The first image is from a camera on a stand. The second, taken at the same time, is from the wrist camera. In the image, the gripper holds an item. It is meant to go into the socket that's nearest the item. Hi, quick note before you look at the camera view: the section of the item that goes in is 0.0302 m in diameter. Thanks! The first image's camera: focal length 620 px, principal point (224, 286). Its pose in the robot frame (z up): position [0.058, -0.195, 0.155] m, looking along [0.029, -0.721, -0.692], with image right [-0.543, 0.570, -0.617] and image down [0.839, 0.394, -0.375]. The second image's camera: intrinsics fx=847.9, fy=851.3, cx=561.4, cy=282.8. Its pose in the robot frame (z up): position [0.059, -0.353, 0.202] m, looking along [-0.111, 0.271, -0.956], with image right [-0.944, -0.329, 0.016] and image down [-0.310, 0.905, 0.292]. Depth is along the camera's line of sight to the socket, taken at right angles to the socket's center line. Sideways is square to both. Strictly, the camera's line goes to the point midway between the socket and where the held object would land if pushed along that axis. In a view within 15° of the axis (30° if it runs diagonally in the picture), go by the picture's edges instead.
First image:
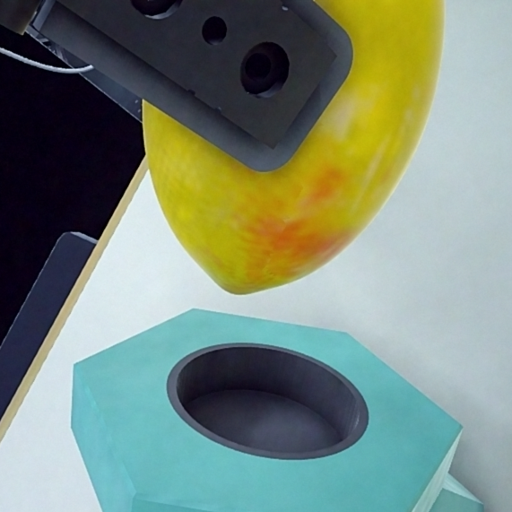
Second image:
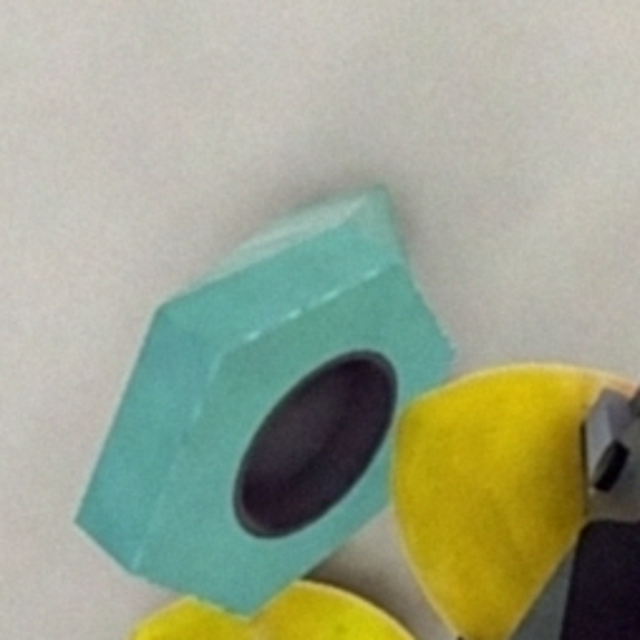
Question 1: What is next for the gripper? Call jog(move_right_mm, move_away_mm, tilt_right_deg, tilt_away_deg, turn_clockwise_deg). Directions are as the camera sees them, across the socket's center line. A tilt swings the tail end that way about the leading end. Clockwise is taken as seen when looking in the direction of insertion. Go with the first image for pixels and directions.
jog(9.9, -11.4, -6, 0, 0)
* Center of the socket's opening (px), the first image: (267, 392)
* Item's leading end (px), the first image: (233, 292)
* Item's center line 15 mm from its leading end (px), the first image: (251, 223)
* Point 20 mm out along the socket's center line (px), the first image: (285, 299)
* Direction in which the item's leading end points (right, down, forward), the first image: [-0.23, 0.89, 0.39]
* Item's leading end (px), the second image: (404, 412)
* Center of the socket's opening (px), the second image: (323, 444)
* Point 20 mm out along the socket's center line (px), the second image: (401, 501)
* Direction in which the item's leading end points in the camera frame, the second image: [-0.82, -0.46, 0.33]
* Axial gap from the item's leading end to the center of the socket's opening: 14.7 mm
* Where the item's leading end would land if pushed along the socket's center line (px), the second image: (345, 373)
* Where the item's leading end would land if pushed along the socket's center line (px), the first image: (223, 355)
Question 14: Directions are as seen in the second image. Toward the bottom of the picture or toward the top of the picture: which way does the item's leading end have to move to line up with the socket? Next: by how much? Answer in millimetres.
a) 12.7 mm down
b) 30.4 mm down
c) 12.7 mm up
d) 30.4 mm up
a
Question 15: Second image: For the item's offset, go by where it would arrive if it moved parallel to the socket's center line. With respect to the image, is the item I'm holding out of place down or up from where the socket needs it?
up
